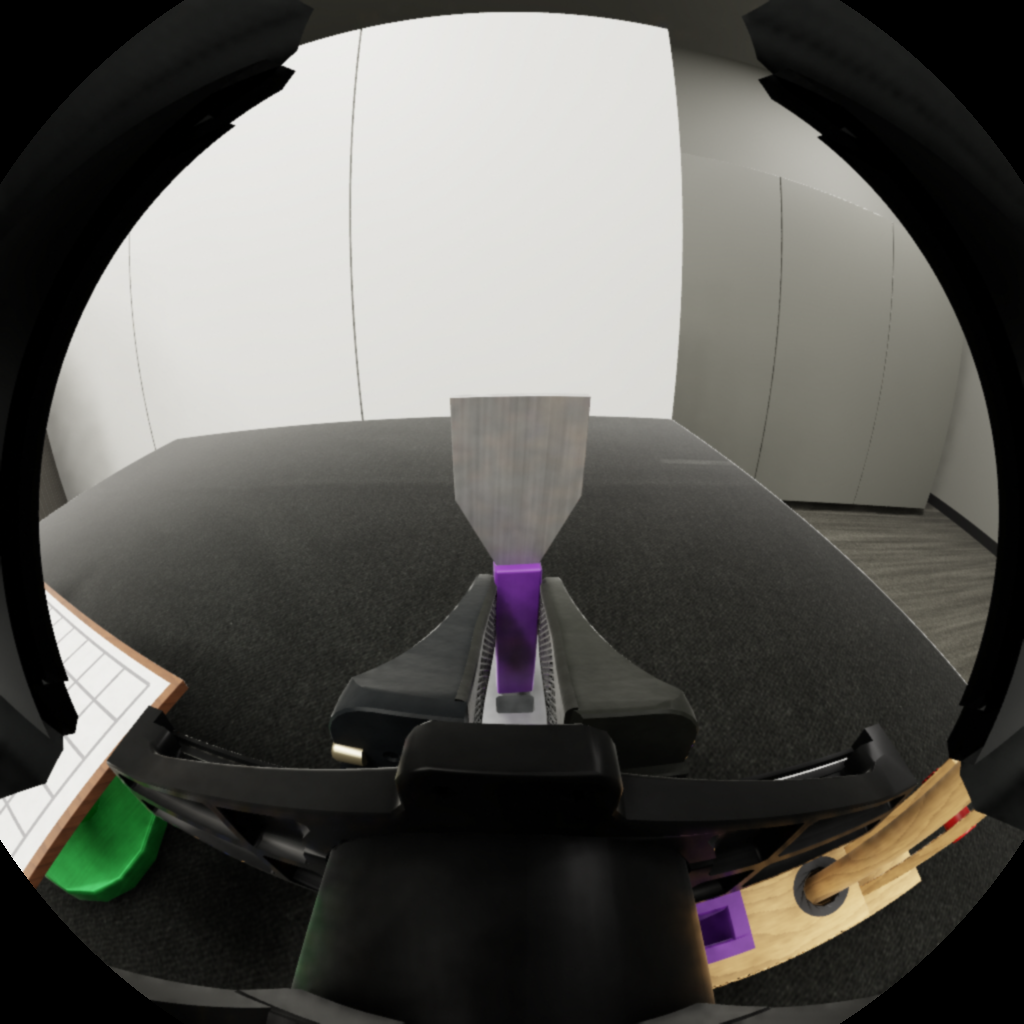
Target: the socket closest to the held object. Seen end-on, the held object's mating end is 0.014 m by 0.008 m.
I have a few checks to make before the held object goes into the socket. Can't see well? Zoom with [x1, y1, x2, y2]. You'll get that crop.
[430, 580, 610, 760]
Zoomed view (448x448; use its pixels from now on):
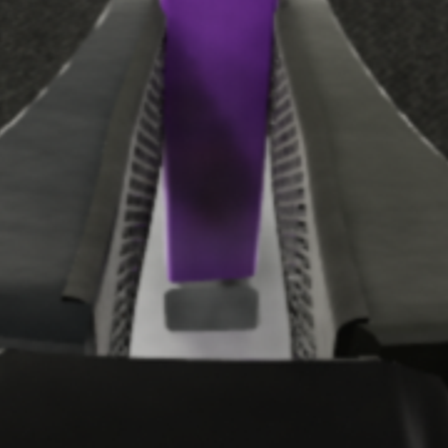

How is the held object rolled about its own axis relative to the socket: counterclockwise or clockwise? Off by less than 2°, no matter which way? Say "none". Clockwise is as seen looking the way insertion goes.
counterclockwise

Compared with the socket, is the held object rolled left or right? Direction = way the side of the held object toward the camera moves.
right

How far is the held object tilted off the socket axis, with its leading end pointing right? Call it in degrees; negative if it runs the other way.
-1

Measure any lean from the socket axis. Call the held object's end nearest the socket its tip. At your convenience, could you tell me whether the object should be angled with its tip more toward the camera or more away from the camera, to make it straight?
Toward

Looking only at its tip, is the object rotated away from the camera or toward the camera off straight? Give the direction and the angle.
Away from the camera, 4°

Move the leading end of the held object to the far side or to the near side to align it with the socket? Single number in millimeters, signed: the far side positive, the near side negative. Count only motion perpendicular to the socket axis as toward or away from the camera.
-7.6

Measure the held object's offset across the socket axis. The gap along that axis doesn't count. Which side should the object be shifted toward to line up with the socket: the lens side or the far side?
the lens side

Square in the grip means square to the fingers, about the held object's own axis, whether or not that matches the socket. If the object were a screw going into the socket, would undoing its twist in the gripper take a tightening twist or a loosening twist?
It would take a tightening twist of 7 degrees.

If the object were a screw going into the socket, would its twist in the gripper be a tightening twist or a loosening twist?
It would be a loosening twist of 7 degrees.

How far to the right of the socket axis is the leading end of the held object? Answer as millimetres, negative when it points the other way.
-0.3
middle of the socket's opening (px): (211, 309)
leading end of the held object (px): (209, 263)
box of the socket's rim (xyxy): [164, 286, 261, 332]
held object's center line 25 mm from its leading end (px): (212, 162)
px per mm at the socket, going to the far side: 5.0
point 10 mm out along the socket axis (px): (211, 269)
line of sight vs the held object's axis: 35°
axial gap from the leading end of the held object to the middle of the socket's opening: 2.1 mm
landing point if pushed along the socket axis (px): (209, 271)
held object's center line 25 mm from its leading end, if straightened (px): (209, 153)
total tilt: 4°
